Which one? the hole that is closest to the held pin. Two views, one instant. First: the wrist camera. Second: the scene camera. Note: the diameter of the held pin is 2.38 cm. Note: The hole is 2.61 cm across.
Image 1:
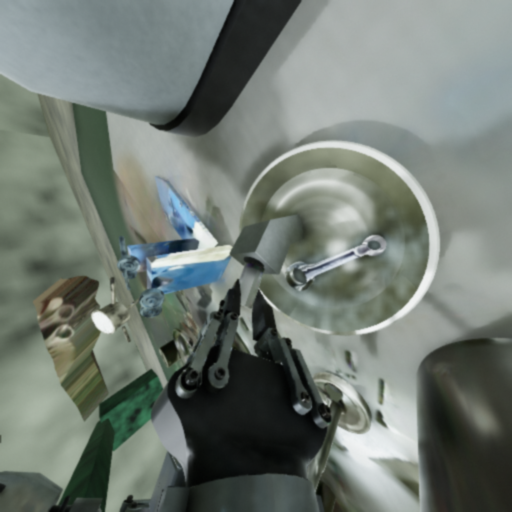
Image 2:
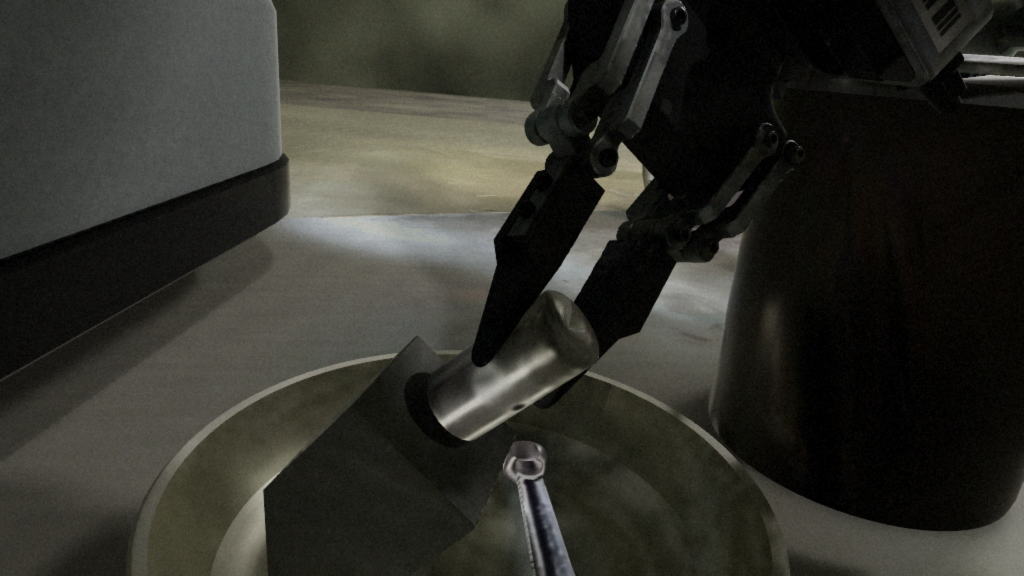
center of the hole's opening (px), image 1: (253,262)
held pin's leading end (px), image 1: (255,266)
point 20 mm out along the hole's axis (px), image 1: (246,277)
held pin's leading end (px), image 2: (454,405)
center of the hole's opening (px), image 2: (439,408)
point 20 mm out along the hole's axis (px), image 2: (483,371)
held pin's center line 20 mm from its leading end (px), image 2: (502,372)
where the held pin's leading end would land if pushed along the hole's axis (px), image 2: (448,410)
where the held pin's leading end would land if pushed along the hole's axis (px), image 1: (256,263)

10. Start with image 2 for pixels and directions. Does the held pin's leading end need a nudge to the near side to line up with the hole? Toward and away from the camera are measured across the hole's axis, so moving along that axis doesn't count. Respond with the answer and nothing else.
yes

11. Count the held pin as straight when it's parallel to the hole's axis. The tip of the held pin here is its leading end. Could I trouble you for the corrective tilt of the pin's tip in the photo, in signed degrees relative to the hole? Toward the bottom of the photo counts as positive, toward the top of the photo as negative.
+6°

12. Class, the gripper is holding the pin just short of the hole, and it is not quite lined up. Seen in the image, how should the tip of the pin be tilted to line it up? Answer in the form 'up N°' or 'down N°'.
down 6°

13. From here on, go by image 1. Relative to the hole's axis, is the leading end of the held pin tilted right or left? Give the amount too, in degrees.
left, 4 deg

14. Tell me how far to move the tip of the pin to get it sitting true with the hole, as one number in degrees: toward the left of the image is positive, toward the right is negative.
-4°

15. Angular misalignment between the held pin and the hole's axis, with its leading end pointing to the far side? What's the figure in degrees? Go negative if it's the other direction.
-4
